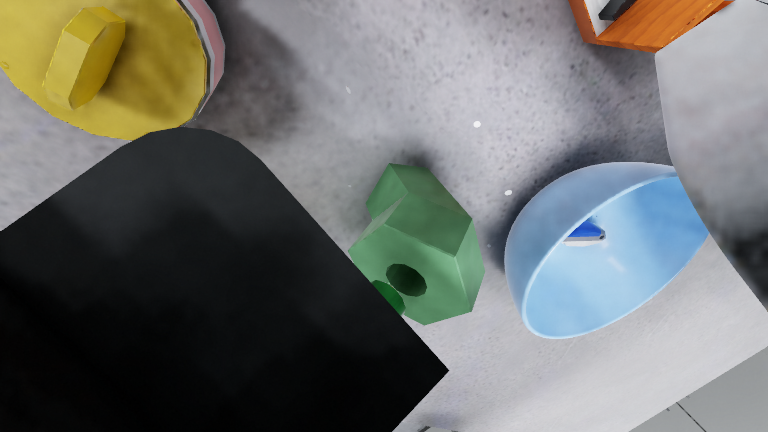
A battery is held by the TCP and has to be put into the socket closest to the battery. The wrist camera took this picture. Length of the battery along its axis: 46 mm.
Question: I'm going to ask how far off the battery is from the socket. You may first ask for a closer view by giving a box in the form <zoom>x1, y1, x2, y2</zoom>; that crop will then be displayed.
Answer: <zoom>330, 200, 460, 330</zoom>
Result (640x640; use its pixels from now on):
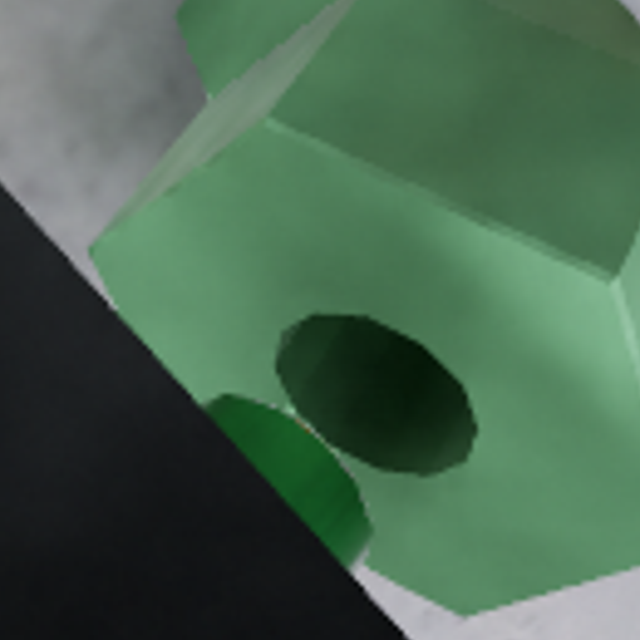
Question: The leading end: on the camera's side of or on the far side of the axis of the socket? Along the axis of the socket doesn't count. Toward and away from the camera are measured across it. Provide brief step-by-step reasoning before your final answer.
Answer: Leading end at (290, 470), socket at (373, 396)
Gap along the axis ≈ 18.4 mm
Pushed straight in, it lands at (385, 310)
Its miss has a component of 79.7 px towards the camera
Scale that way ≈ 7.15 px/mm
Offset = 79.7 / 7.15 = 11.1 mm
Answer: Camera's side
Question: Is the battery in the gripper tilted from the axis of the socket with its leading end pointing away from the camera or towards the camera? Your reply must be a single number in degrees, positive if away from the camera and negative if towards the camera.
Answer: -5
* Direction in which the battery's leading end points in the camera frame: [0.60, -0.53, 0.60]
